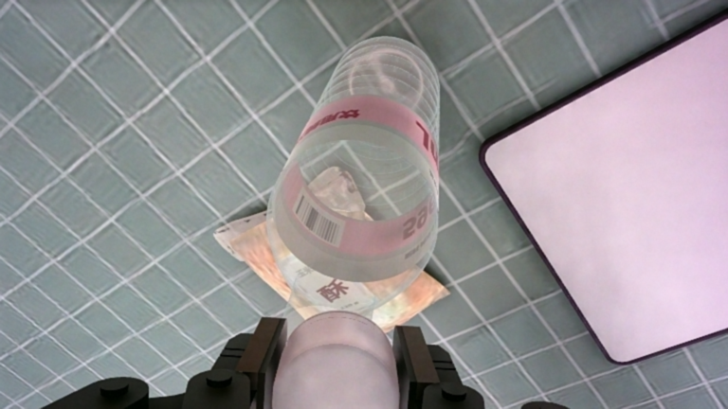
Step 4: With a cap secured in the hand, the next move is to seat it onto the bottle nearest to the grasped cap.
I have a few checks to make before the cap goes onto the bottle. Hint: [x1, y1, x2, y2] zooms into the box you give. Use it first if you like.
[240, 179, 470, 409]
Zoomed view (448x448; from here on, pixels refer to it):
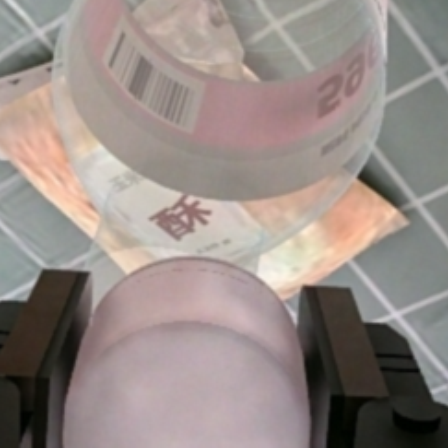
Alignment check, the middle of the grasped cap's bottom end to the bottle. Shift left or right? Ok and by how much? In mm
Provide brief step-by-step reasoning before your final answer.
Leading end at (191, 357), bottle at (161, 314)
Gap along the axis ≈ 7.0 mm
Pushed straight on, it lands at (199, 321)
Its miss has a component of 38.6 px right
Scale that way ≈ 6.81 px/mm
Offset = 38.6 / 6.81 = 5.7 mm
Answer: Left, 5.7 mm
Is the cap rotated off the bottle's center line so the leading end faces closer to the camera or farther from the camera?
Farther
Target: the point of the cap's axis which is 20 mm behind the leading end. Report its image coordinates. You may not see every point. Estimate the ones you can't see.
(186, 432)
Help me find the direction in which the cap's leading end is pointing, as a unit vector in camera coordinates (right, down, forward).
[-0.02, -0.18, 0.98]
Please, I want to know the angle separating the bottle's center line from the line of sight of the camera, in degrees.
46°
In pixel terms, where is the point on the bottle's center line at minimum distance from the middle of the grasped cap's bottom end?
(152, 350)
